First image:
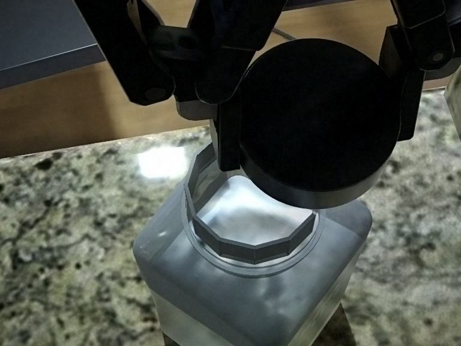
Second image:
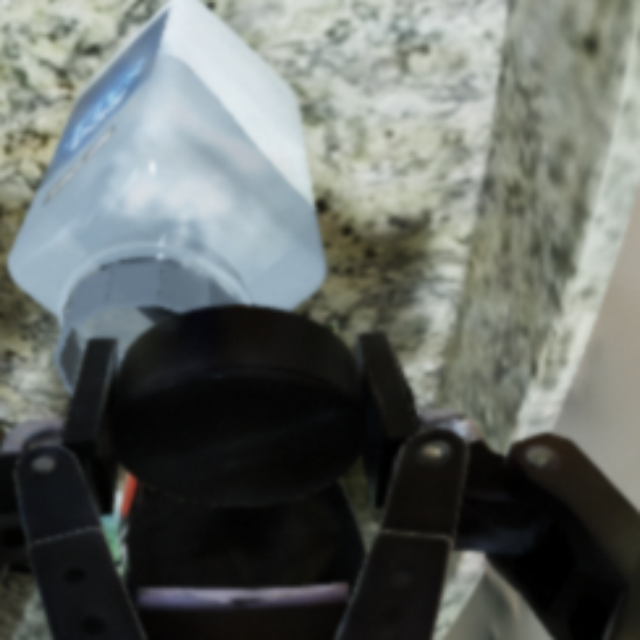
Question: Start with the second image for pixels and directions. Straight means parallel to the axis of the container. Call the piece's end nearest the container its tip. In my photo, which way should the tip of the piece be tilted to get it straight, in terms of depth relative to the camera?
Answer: Away from the camera

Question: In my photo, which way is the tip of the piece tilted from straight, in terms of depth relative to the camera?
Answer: Toward the camera

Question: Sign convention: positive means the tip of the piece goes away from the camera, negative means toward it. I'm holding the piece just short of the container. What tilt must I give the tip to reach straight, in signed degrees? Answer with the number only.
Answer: 5

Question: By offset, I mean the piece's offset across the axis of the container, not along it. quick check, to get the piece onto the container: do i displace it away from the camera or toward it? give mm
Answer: away from the camera, 11.6 mm

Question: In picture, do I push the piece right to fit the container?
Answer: No

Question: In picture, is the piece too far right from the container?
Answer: Yes
